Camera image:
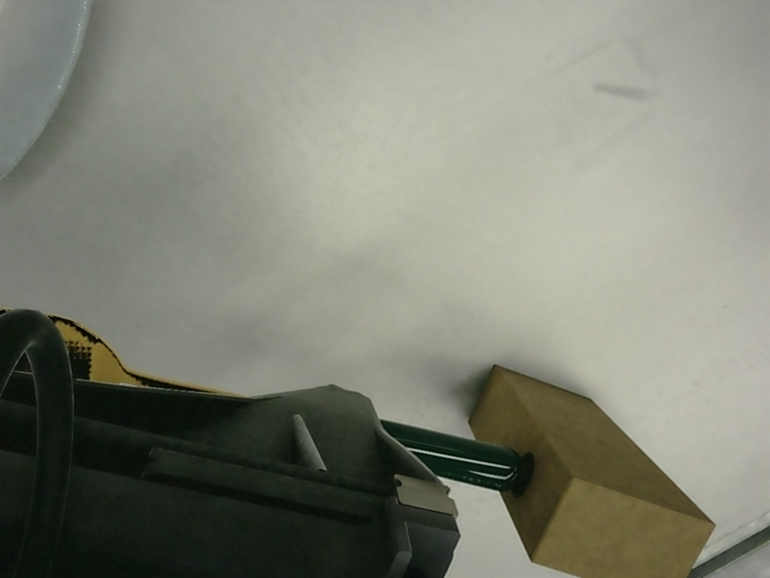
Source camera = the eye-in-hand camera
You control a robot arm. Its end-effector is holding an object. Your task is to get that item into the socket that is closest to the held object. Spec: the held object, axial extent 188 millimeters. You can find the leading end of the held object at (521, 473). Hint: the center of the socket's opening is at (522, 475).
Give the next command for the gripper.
Swing the object's tail end 4° up in the image and 2° away from the camera, pivoting on its leading end. Then push it straight in.
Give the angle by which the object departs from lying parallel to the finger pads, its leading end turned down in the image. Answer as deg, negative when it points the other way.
-1
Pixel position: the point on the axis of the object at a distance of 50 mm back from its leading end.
(374, 438)
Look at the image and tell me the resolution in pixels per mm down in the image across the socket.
3.2
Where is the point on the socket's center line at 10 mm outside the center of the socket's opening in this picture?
(494, 465)
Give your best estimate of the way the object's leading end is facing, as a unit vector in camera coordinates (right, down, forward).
[0.94, 0.28, 0.20]
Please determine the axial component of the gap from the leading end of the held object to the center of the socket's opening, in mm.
0.6 mm
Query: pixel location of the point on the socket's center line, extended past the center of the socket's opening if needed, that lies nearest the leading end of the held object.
(521, 474)
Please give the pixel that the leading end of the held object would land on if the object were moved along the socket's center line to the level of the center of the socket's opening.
(522, 474)
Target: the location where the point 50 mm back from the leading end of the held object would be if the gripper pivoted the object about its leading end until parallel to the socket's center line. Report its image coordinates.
(375, 425)
